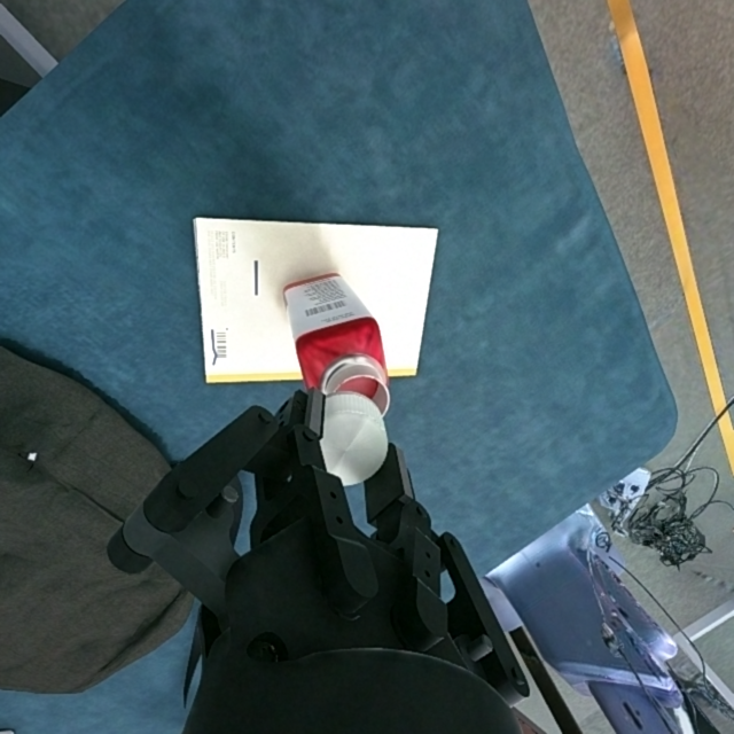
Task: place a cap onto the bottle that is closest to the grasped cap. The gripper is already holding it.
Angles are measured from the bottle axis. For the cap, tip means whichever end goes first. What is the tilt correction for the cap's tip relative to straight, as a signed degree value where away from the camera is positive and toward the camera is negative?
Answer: -5°
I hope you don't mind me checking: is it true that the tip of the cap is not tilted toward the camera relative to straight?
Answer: Yes
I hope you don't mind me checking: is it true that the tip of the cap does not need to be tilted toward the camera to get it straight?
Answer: No
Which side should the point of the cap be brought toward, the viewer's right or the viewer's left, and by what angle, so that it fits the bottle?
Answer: The viewer's left, 4°
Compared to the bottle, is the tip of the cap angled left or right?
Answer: Right.
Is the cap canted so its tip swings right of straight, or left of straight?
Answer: Right
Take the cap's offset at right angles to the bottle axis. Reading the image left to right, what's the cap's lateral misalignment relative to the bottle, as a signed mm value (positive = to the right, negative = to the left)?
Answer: -13.1 mm
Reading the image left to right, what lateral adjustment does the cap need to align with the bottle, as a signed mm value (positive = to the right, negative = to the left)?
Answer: +13.1 mm
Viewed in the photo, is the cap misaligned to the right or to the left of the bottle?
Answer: Left
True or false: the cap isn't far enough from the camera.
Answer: True
